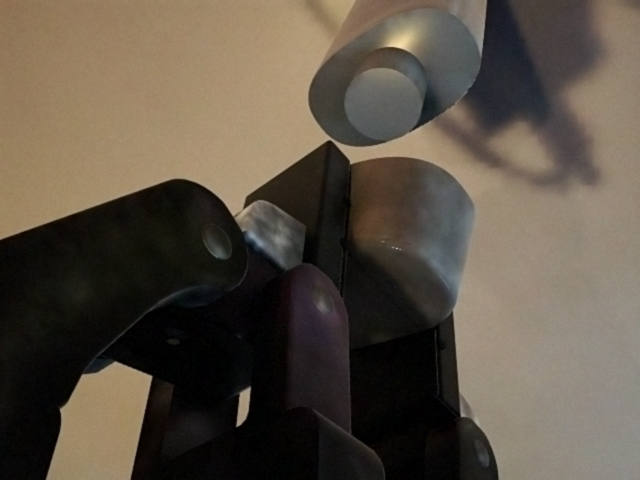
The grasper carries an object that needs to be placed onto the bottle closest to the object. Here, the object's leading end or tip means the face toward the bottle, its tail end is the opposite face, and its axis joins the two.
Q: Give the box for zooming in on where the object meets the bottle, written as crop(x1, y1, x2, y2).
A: crop(160, 70, 490, 400)
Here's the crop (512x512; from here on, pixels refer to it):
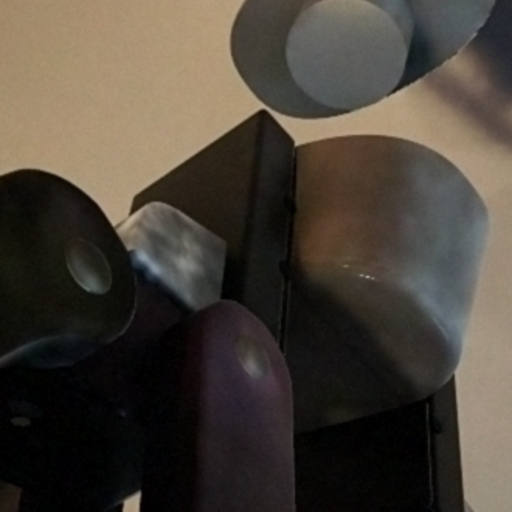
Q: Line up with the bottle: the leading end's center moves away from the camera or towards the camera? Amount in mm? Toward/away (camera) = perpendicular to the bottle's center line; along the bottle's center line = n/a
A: Towards, 7.8 mm
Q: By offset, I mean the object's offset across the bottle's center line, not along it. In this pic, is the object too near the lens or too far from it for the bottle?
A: Too far
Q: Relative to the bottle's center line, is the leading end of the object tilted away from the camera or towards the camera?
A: Towards
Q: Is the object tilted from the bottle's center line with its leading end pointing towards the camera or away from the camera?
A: Towards
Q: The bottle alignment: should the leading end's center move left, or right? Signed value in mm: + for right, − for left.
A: -3.8
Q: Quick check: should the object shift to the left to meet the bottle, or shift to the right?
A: It should shift to the left.
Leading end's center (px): [318, 238]
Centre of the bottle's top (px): [345, 54]
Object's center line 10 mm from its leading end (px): [298, 295]
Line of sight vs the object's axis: 48 deg
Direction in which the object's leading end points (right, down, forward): [0.29, -0.71, 0.64]
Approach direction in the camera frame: [0.20, -0.56, 0.80]
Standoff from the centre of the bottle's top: 37.1 mm
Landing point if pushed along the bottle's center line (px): [355, 107]
